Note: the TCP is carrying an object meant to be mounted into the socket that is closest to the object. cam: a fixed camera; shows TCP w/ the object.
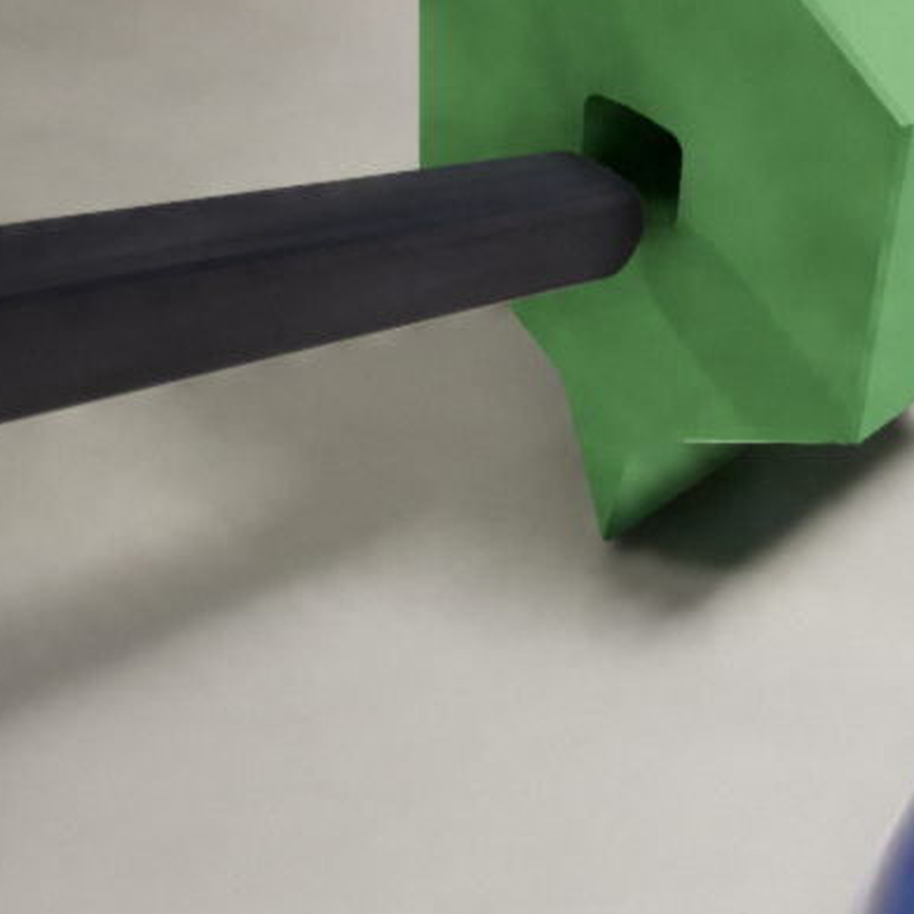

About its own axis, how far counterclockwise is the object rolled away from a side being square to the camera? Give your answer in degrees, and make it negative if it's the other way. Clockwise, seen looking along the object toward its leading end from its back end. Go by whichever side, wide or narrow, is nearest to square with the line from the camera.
-32
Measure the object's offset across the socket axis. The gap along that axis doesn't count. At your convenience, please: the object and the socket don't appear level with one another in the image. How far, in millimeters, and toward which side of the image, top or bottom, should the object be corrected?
Toward the top, 2.7 mm
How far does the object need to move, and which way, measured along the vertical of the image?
2.7 mm toward the top
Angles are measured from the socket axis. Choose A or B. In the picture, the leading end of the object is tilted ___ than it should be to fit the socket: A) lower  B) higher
A
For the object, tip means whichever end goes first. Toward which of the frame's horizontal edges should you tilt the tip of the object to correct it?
Toward the top edge
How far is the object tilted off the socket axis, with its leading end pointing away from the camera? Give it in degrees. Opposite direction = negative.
7
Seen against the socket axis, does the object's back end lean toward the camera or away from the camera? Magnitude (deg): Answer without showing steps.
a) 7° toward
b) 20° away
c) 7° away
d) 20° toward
a
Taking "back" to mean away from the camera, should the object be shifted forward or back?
forward
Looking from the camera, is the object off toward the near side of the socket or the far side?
Far side
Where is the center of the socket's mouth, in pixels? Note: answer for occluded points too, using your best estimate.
(630, 162)
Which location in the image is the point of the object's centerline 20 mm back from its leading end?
(374, 253)
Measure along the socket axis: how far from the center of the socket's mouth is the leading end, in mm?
1.9 mm
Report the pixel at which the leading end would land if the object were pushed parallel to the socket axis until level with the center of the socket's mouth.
(628, 200)
